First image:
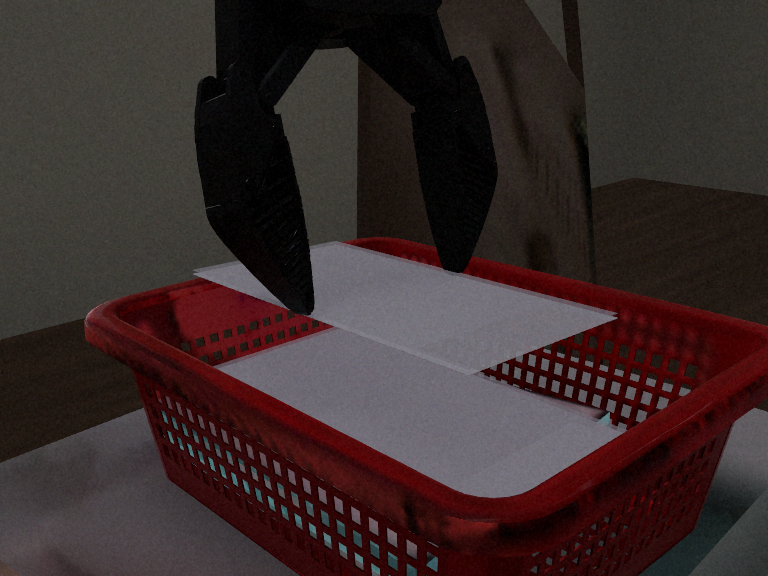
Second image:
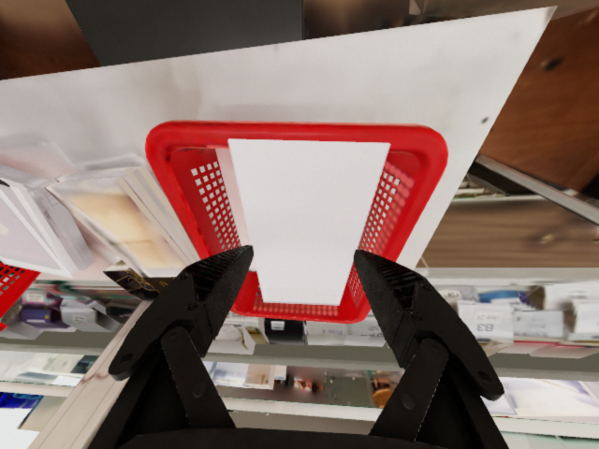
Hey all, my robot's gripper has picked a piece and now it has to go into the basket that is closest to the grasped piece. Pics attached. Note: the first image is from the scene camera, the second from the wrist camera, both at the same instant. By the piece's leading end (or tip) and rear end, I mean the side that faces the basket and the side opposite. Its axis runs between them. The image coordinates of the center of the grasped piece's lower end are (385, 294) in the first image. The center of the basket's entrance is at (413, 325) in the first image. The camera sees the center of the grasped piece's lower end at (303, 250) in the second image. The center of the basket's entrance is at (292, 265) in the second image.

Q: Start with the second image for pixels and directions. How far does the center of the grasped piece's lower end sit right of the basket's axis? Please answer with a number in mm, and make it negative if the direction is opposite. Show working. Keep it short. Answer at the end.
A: Leading end at (303, 250), basket at (292, 265)
Gap along the axis ≈ 4.4 mm
Pushed straight in, it lands at (303, 247)
Its miss has a component of 9.6 px right
Scale that way ≈ 1.08 px/mm
Offset = 9.6 / 1.08 = 8.9 mm
Answer: 8.9
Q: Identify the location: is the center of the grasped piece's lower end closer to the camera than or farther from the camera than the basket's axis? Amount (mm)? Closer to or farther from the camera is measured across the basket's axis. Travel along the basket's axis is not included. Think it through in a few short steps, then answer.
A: The second image: leading end at (303, 250), basket at (292, 265)
The first image: leading end at (385, 294), basket at (413, 325)
Let g be the gap along the axis, d the offset away from the second image's camera, and s the offset to the right in the second image
s ≈ 8.9 mm
In the second image it looks -13.5 mm out along the axis: 0.8 g + 0.6 d - 0.02 s = -13.5
In the first image it looks 13.4 mm out along the axis: 0.94 g - 0.26 d + 0.23 s = 13.4
Solving: g = 4.3 mm, d = -28.0 mm
Answer: closer, 28.0 mm
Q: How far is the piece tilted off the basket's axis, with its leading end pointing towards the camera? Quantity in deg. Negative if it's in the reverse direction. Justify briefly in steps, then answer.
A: If it were straight, the piece would be seen about 48° from end-on
It's seen about 47° from end-on
Its rear end leans 48 - 47 = 1° closer to the camera, so its leading end points farther from the camera
Answer: -1
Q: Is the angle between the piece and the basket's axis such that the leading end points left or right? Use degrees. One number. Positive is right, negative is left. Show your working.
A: Leading end at (303, 250)
10 mm back along its center line: (303, 259)
If it were straight, that would be at (303, 260)
The difference has a component of 0.3 px right
At about 1.23 px/mm, that's 0.3 / 1.23 = 0.2 mm
Its rear end leans asin(0.2 / 10) = 1° that way, so its leading end points left
Answer: -1
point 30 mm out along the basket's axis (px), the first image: (414, 253)
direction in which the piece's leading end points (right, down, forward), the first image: [0.00, 0.96, 0.28]
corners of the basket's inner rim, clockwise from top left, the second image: (152, 145), (433, 150), (354, 319), (235, 312)
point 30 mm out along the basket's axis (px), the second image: (289, 294)
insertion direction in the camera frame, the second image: [0.06, -0.63, 0.77]
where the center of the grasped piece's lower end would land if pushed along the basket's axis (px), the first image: (386, 303)
